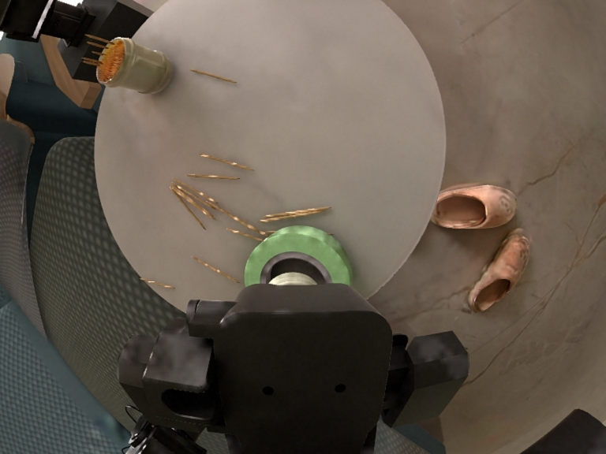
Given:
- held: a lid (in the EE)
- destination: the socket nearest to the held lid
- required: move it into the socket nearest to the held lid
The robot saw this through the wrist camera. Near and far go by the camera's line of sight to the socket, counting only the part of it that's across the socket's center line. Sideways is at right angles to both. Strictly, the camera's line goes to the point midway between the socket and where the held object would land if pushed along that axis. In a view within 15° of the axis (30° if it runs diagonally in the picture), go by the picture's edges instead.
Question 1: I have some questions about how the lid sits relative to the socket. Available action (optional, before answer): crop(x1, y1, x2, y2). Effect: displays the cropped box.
crop(230, 240, 360, 370)
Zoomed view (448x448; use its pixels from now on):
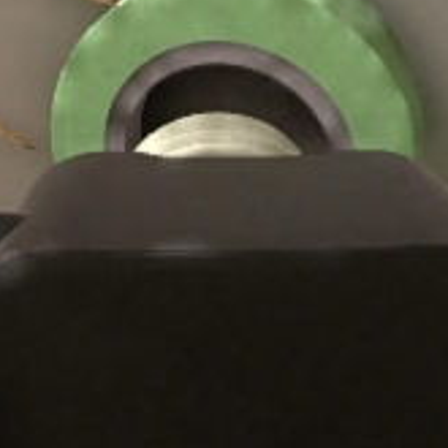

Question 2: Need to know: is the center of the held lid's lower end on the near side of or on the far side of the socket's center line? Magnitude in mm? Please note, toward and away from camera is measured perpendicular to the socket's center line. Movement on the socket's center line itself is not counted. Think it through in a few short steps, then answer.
Leading end at (216, 202), socket at (226, 163)
Gap along the axis ≈ 10.2 mm
Pushed straight in, it lands at (226, 182)
Its miss has a component of 16.9 px to the far side
Scale that way ≈ 3.52 px/mm
Offset = 16.9 / 3.52 = 4.8 mm
=> far side, 4.8 mm

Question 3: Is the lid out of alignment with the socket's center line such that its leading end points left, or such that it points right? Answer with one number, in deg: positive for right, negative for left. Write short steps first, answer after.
Leading end at (216, 202)
10 mm back along its center line: (218, 224)
If it were straight, that would be at (205, 224)
The difference has a component of 11.0 px right
At about 4.47 px/mm, that's 11.0 / 4.47 = 2.5 mm
Its tail end leans asin(2.5 / 10) = 14° that way, so its leading end points left
=> -14

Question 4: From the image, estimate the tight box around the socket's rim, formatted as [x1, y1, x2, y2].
[124, 63, 333, 253]

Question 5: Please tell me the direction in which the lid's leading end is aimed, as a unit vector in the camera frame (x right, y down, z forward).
[-0.06, -0.25, 0.97]
